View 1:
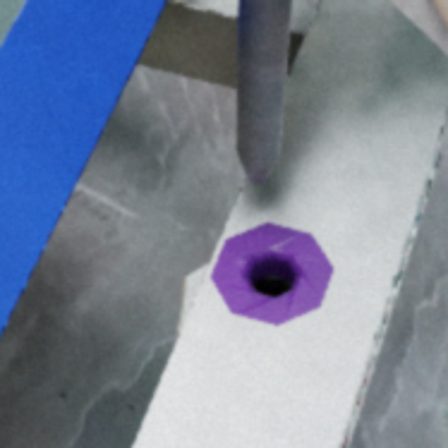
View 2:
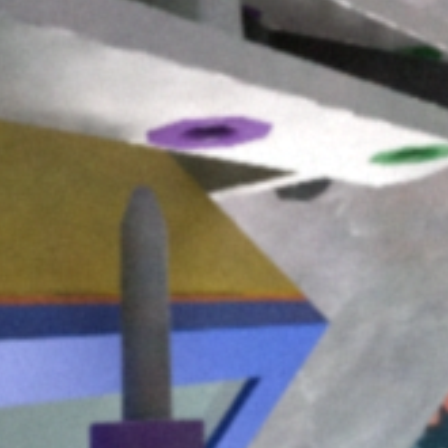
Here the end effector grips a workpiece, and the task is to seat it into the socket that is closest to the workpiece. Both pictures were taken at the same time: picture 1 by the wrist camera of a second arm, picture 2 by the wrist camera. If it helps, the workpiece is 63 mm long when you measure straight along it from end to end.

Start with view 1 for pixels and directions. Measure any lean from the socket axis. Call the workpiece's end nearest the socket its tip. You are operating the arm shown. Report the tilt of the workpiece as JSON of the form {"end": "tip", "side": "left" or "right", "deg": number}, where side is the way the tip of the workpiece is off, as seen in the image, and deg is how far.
{"end": "tip", "side": "left", "deg": 4.3}
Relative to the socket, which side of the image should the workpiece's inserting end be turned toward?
Right
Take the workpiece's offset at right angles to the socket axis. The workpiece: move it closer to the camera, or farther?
Closer
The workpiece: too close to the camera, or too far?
Too far
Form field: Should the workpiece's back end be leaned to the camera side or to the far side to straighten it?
The back end should be leaned 3.9° to the camera side.
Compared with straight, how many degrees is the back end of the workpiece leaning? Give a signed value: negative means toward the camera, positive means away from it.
+3.9°
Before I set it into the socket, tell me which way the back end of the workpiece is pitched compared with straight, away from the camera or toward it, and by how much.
Away from the camera by 3.9°
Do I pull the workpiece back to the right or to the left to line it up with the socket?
right
